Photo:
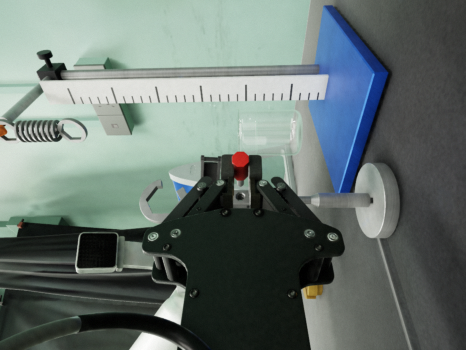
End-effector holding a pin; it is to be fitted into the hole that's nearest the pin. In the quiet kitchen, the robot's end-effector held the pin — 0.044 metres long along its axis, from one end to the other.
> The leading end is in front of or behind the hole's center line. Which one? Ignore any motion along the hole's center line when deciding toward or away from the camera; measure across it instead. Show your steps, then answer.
Leading end at (240, 185), hole at (240, 196)
Gap along the axis ≈ 8.6 mm
Pushed straight in, it lands at (240, 190)
Its miss has a component of 6.0 px away from the viewer
Scale that way ≈ 1.22 px/mm
Offset = 6.0 / 1.22 = 4.9 mm
Answer: Behind
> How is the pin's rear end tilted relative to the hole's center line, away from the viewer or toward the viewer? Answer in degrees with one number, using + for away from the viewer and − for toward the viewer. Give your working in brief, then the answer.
Leading end at (240, 185)
30 mm back along its center line: (240, 168)
If it were straight, that would be at (240, 164)
The difference has a component of 4.3 px toward the viewer
At about 1.37 px/mm, that's 4.3 / 1.37 = 3.1 mm
Its rear end leans asin(3.1 / 30) = 6° that way, so its leading end points away from the viewer
Answer: -6
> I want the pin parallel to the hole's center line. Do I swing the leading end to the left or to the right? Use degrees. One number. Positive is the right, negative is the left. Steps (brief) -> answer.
Leading end at (240, 185)
30 mm back along its center line: (240, 168)
If it were straight, that would be at (240, 164)
The difference has a component of 0.3 px to the left
At about 1.58 px/mm, that's 0.3 / 1.58 = 0.2 mm
Its rear end leans asin(0.2 / 30) = 0° that way
Answer: 0
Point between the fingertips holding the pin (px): (241, 164)
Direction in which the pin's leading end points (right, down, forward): [0.02, 0.39, 0.92]
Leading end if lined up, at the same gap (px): (240, 191)
